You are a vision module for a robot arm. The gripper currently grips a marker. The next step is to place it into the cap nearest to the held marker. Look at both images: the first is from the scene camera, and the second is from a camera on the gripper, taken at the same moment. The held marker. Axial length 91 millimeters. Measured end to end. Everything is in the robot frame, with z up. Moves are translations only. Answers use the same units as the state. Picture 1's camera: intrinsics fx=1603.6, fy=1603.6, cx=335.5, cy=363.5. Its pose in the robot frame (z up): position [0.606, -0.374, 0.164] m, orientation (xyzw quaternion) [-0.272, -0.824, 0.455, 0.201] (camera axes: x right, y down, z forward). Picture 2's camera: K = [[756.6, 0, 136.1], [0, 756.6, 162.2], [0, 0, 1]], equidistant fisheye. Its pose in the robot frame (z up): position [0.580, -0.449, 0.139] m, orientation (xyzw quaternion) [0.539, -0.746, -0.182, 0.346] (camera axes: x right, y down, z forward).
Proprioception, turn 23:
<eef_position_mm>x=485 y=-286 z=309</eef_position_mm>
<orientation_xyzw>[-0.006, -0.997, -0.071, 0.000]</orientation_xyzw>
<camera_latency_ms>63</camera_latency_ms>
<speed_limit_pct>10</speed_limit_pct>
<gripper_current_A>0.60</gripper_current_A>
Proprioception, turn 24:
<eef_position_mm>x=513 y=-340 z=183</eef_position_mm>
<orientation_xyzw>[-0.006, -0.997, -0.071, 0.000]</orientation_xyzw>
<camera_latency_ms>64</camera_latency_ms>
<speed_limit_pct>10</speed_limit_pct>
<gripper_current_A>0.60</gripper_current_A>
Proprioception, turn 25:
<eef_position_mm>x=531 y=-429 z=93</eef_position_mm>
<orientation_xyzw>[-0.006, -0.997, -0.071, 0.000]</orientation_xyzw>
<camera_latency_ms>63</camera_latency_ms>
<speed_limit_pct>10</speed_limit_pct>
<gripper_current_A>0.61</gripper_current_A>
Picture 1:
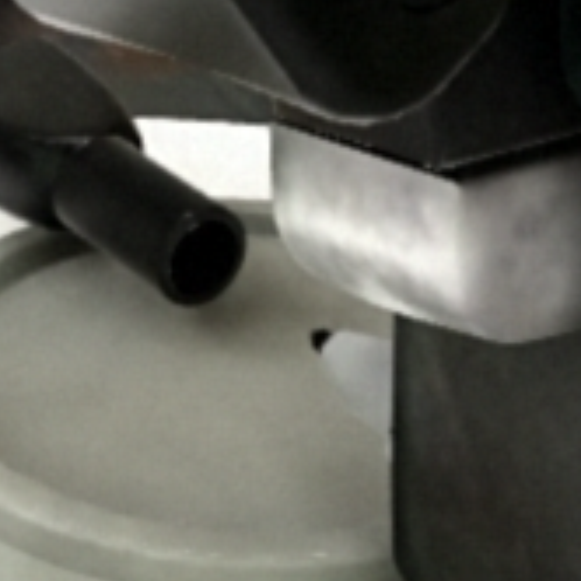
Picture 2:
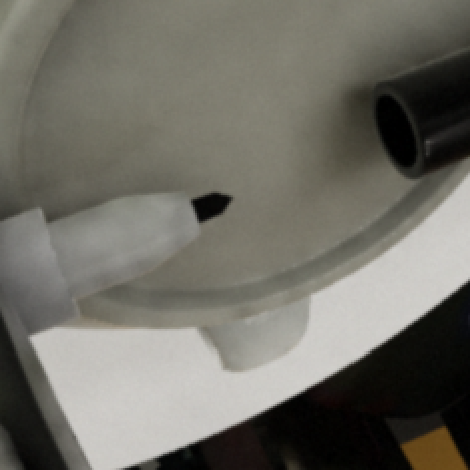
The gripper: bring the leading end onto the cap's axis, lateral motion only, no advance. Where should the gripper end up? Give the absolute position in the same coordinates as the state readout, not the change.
x=529 y=-429 z=91

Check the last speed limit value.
10%
